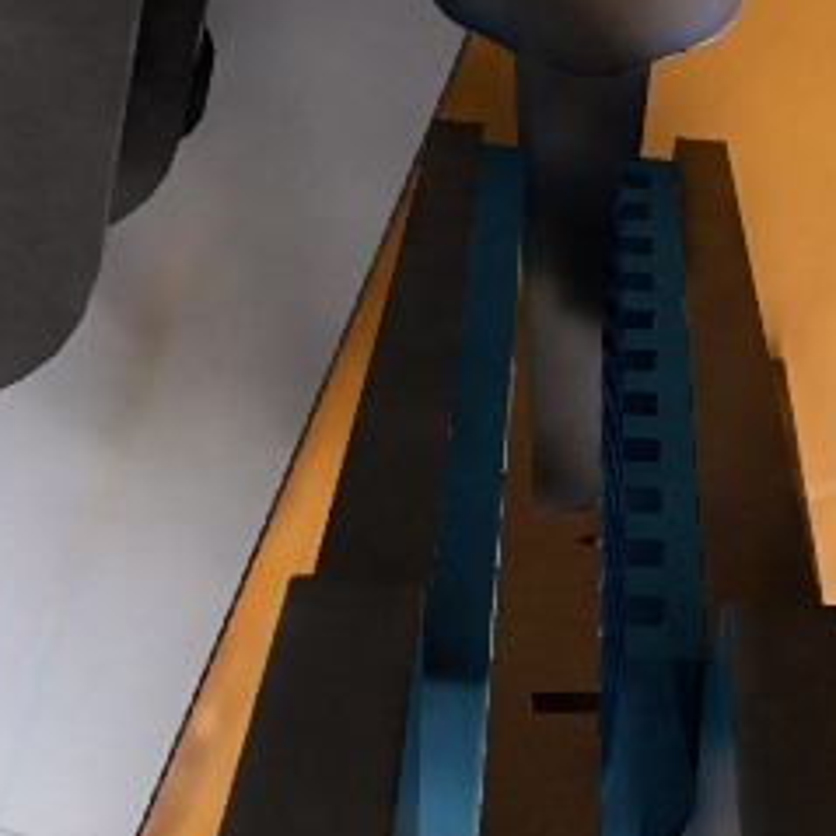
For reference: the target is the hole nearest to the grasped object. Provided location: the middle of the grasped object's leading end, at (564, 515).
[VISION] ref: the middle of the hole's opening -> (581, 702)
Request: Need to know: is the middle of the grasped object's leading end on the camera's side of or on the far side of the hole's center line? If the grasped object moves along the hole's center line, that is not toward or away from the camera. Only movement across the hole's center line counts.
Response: Camera's side
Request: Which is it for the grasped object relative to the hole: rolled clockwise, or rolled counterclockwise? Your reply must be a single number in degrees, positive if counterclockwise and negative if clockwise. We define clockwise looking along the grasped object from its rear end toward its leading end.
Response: 0
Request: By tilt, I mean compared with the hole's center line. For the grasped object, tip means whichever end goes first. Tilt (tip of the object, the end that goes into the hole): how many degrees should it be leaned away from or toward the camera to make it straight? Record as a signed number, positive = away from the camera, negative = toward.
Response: -5°
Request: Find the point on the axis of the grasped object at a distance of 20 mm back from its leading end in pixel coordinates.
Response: (575, 309)
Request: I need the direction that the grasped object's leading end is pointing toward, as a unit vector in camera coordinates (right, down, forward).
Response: [-0.07, 0.79, 0.61]
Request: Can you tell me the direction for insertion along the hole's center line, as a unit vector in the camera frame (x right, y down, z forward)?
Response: [0.01, 0.84, 0.54]
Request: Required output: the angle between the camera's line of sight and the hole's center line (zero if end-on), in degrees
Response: 48
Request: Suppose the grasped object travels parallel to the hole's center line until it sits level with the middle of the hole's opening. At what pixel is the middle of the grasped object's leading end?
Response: (573, 724)
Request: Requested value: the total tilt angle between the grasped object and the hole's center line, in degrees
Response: 7
